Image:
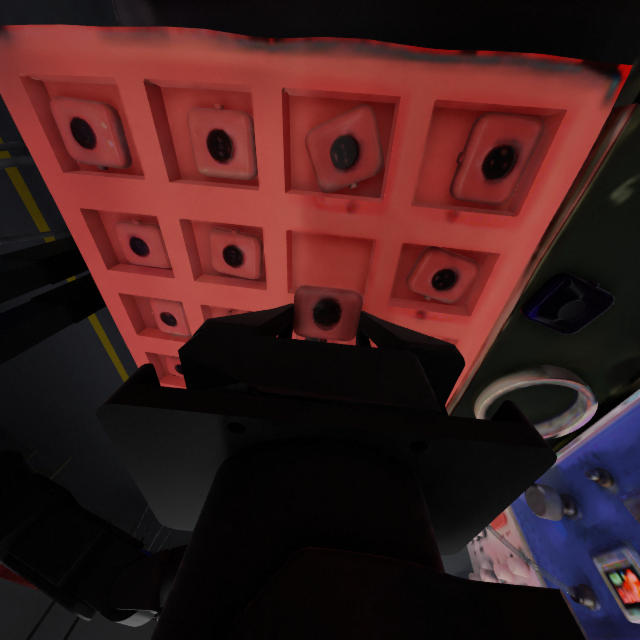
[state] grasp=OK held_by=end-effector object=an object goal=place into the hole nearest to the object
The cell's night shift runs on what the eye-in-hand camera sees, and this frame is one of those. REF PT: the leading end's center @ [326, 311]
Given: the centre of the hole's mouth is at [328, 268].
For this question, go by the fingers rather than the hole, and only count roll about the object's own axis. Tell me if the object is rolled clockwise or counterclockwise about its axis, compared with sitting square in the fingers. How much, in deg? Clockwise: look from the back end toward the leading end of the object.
0°

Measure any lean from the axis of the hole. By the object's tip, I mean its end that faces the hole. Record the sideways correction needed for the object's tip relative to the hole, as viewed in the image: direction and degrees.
Right, 5°

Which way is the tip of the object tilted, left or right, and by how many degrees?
Left, 5 degrees

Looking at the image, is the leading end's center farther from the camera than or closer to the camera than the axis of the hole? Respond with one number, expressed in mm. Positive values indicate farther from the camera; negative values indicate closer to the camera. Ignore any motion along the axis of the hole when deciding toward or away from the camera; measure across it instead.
13.5
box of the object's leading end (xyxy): [293, 282, 364, 336]
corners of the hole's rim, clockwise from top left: [286, 229], [378, 239], [365, 303], [286, 292]
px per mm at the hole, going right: 1.4
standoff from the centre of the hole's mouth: 35.1 mm
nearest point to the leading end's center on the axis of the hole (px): [321, 290]
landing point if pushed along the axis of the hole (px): [332, 287]
